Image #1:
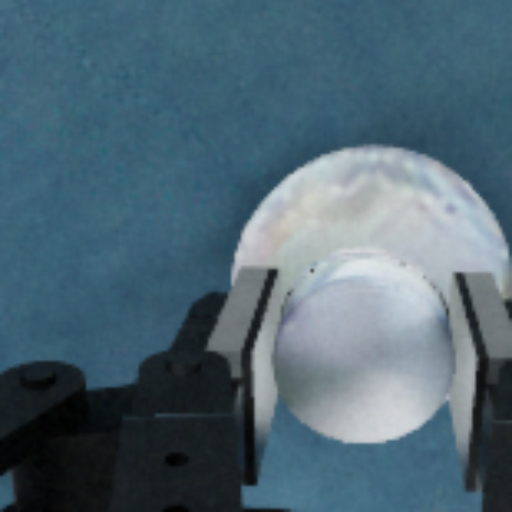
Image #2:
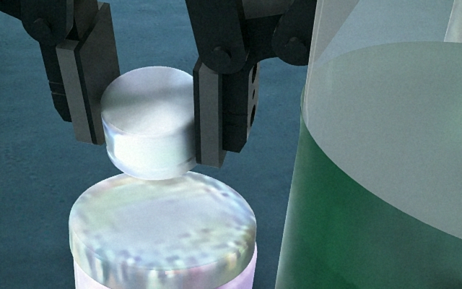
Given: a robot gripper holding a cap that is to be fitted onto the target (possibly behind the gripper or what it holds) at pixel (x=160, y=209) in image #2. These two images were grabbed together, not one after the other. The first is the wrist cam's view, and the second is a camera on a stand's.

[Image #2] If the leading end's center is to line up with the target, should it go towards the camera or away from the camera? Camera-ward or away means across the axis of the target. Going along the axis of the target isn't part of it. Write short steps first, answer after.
Leading end at [157, 145], target at [160, 209]
Gap along the axis ≈ 25.5 mm
Pushed straight on, it lands at [155, 216]
Its miss has a component of 6.8 px towards the camera
Scale that way ≈ 1.74 px/mm
Offset = 6.8 / 1.74 = 3.9 mm
Answer: away
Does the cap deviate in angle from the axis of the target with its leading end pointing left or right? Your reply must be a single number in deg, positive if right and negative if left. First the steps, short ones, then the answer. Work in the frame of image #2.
Leading end at [157, 145]
10 mm back along its center line: [155, 120]
If it were straight, that would be at [158, 115]
The difference has a component of 3.2 px left
At about 3.44 px/mm, that's 3.2 / 3.44 = 0.9 mm
Its back end leans asin(0.9 / 10) = 5° that way, so its leading end points right
Answer: 5
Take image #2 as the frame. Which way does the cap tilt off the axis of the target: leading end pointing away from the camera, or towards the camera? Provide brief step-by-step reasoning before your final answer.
If it were straight, the cap would be seen about 62° from end-on
It's seen about 46° from end-on
Its back end leans 62 - 46 = 16° towards the camera, so its leading end points away from the camera
Answer: away
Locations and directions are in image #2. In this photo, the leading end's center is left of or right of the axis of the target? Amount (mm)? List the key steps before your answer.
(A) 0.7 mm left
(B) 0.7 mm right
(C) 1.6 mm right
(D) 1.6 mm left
Leading end at [157, 145], target at [160, 209]
Gap along the axis ≈ 25.5 mm
Pushed straight on, it lands at [155, 216]
Its miss has a component of 5.1 px left
Scale that way ≈ 3.15 px/mm
Offset = 5.1 / 3.15 = 1.6 mm
Answer: D
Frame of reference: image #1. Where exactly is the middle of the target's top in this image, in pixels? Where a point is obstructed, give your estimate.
[367, 290]
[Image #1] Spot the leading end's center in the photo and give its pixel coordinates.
[365, 322]
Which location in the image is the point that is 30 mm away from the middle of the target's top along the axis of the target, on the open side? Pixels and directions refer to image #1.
[367, 301]
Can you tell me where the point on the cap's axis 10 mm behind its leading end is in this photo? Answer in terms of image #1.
[364, 345]
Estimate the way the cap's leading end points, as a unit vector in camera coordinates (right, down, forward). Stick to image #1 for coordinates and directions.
[0.04, -0.28, 0.96]
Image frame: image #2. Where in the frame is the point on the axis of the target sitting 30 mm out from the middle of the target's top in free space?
[163, 126]
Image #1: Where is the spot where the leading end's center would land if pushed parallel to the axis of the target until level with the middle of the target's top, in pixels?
[365, 310]
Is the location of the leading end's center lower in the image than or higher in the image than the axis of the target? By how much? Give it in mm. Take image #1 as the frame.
4.2 mm lower
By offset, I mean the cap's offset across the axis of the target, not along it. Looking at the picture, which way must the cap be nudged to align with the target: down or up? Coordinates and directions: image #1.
Up
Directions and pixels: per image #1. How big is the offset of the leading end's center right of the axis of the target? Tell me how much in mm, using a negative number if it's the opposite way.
-0.5
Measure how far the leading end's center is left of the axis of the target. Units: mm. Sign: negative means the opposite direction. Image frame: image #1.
0.5
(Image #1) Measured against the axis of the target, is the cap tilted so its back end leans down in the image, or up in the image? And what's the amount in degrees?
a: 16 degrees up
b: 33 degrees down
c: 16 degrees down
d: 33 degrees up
c
